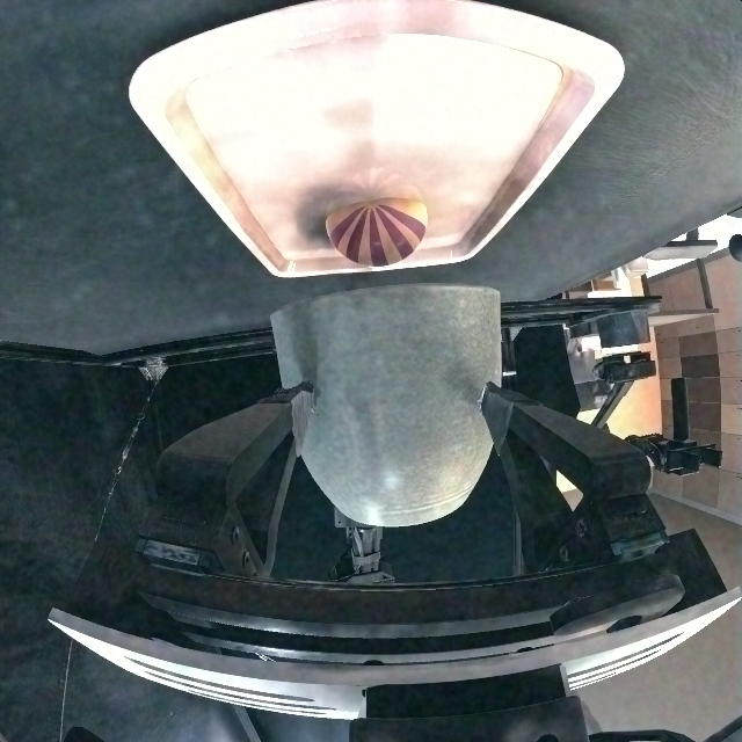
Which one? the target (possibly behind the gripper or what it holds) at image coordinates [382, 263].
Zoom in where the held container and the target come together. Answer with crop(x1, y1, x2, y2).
crop(210, 180, 540, 510)
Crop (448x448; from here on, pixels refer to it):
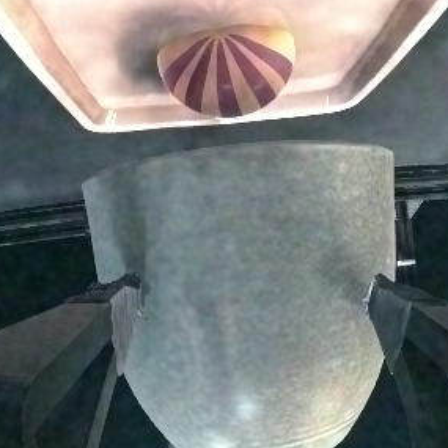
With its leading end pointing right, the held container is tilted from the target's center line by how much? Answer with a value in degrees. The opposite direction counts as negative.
1
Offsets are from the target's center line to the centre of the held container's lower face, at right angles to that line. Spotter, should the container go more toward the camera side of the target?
Yes
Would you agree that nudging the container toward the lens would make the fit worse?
No
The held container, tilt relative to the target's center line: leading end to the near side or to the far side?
near side
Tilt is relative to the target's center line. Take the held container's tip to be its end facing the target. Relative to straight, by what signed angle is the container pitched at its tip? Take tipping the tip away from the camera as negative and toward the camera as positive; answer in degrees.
+5°
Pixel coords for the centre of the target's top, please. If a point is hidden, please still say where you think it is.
[234, 113]
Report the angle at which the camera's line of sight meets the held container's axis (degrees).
83 deg
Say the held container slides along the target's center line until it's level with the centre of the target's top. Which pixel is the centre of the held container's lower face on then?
[233, 117]
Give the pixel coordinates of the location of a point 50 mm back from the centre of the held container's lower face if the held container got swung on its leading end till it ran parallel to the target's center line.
[253, 291]
